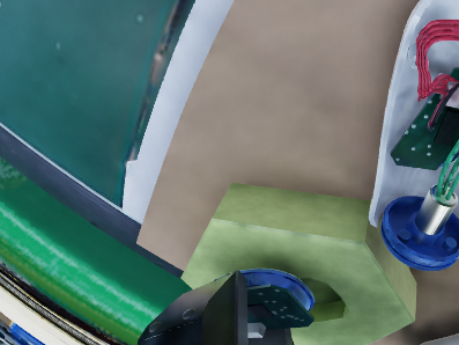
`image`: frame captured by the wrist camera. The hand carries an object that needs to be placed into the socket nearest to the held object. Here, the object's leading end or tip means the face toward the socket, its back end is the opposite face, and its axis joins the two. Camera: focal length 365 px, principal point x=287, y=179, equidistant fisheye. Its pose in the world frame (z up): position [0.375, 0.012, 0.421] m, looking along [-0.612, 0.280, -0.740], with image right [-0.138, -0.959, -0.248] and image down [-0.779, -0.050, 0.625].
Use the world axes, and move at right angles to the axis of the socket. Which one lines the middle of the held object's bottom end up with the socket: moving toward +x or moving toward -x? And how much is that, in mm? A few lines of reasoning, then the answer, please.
Move to the right ≈ 14.1 mm, along [-0.32, -0.95, 0.00]
Move further from the camera ≈ 11.6 mm, along [-0.95, 0.32, 0.00]
x: 14.1 × -0.32 + 11.6 × -0.95 = -15.5 mm
Final answer: -x, 15.5 mm

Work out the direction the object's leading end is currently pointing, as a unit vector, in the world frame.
[-0.01, 0.00, -1.00]

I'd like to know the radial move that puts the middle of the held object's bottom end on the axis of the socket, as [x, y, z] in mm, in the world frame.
[-15.5, -9.6, 0.0]

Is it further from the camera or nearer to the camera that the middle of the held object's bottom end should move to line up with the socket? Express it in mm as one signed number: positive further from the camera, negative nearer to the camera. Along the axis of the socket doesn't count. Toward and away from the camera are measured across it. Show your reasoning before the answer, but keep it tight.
Leading end at x=261, y=290, socket at x=290, y=303
Gap along the axis ≈ 4.8 mm
Pushed straight in, it lands at x=264, y=281
Its miss has a component of 13.0 px nearer to the camera
Scale that way ≈ 1.13 px/mm
Offset = 13.0 / 1.13 = 11.5 mm
Final answer: +11.5

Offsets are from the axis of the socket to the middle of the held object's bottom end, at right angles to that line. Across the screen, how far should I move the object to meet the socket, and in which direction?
14.1 mm to the right

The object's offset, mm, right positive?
-14.1 mm
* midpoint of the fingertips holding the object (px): x=238, y=311
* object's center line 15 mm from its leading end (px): x=250, y=320
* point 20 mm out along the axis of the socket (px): x=279, y=341
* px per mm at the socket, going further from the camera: 1.1
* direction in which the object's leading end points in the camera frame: [0.25, -0.61, 0.75]
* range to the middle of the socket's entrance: 16.9 cm
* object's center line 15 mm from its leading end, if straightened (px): x=250, y=320
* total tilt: 1°
